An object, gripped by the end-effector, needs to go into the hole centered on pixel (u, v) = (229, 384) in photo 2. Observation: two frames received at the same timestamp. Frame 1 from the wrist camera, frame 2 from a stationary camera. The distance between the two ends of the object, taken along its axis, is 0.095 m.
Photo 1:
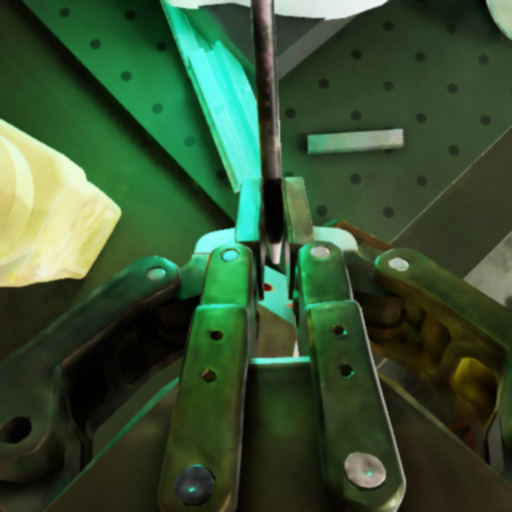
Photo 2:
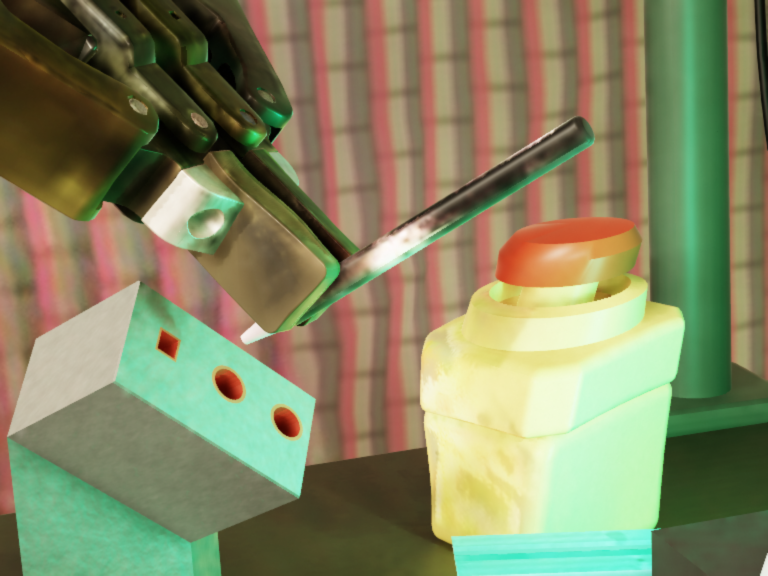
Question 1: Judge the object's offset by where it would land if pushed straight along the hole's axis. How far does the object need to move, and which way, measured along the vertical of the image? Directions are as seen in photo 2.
7.7 mm toward the bottom

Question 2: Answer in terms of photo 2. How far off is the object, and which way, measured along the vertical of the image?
7.7 mm toward the top

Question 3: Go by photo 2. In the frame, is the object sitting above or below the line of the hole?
Above

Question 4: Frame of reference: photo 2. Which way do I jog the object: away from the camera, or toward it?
away

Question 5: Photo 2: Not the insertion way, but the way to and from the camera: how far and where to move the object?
3.0 mm farther from the camera

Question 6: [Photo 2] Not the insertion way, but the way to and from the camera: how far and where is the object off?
3.0 mm too close to the camera

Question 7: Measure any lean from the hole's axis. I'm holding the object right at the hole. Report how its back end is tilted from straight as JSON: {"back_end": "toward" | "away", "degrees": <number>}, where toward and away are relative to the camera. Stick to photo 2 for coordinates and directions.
{"back_end": "away", "degrees": 12}

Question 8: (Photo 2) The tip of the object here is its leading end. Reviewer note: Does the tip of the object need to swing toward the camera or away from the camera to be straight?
The tip needs to swing 12° away from the camera.

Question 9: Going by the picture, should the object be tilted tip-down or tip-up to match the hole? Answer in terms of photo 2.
tip-up
